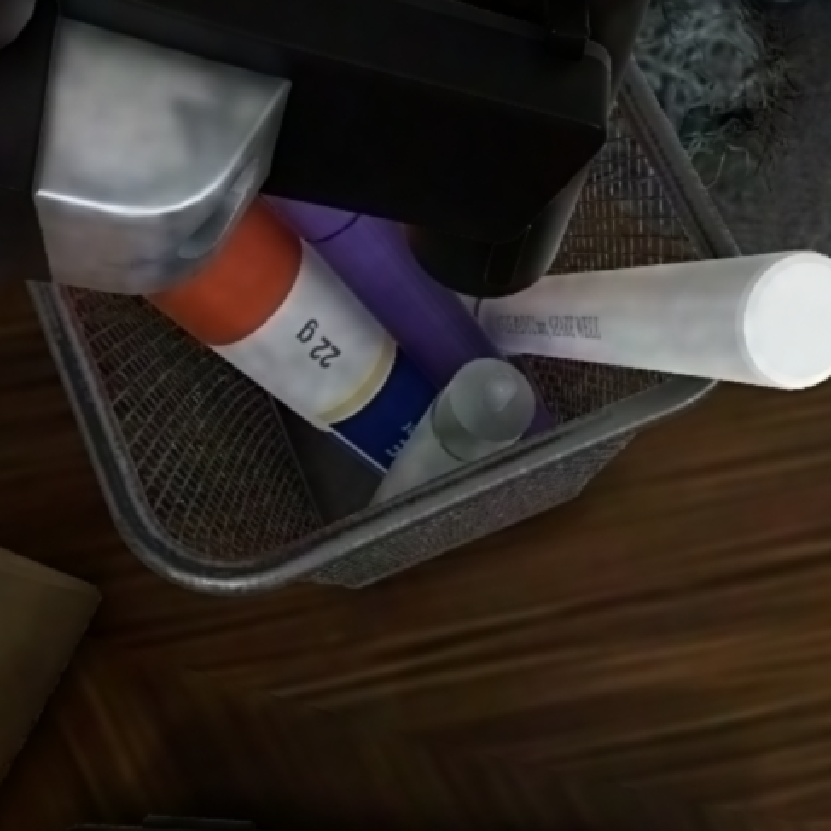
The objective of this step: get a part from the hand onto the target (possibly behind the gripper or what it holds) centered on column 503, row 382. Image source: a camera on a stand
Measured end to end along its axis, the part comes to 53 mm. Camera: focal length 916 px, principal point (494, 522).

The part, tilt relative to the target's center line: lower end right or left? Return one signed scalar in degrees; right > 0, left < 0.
-11.3

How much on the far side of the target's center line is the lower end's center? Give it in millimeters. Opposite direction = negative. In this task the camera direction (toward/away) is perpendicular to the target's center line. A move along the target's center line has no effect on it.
6.3

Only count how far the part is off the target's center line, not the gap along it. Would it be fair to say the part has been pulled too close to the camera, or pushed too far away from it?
pushed

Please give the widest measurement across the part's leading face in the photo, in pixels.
159

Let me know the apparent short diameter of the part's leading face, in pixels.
137

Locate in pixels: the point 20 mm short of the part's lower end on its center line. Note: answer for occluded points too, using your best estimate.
(512, 115)

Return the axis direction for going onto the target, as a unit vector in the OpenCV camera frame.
[0.03, 0.23, 0.97]

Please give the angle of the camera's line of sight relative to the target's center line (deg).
22.0

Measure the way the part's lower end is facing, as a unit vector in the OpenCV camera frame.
[-0.17, 0.24, 0.96]

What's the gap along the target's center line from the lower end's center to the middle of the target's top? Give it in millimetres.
32.9 mm

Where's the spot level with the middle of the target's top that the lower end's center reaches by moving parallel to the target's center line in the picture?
(490, 344)
